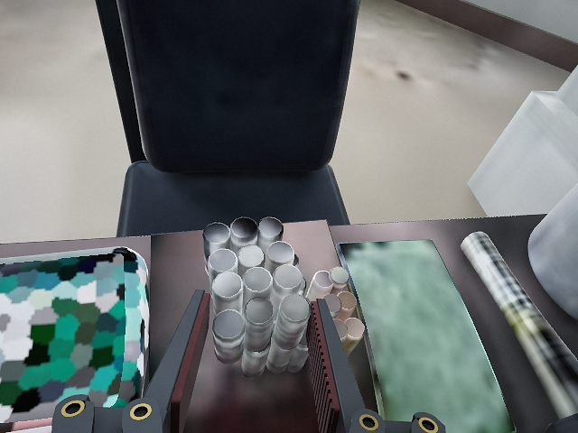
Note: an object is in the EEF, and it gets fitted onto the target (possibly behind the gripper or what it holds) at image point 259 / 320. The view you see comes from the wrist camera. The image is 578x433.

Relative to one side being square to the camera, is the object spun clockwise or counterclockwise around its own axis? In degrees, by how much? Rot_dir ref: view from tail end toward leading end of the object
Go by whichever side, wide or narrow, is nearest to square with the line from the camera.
Counterclockwise, 14°
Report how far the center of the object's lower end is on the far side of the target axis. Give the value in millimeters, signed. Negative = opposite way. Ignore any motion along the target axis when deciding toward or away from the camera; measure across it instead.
-10
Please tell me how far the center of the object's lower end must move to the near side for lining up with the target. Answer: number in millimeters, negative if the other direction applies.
-10
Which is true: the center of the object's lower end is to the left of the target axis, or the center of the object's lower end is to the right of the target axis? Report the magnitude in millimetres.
Left, 8 mm
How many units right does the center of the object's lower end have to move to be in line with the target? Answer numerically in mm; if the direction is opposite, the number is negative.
8
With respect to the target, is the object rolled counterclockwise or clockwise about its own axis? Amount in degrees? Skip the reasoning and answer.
Counterclockwise, 1°
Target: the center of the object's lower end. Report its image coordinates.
(251, 301)
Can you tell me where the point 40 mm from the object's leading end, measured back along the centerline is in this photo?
(254, 268)
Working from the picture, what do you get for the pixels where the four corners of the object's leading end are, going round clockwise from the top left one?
(204, 258), (279, 249), (304, 350), (216, 367)
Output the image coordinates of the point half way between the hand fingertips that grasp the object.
(259, 313)
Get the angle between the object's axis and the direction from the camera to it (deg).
26°
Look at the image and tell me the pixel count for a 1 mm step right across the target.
1.4
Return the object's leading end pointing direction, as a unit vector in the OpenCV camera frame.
[-0.12, 0.62, 0.77]
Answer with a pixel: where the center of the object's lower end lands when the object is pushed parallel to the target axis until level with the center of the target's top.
(247, 332)
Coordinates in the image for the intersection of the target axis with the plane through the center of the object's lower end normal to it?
(265, 289)
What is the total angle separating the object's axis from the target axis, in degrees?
1°
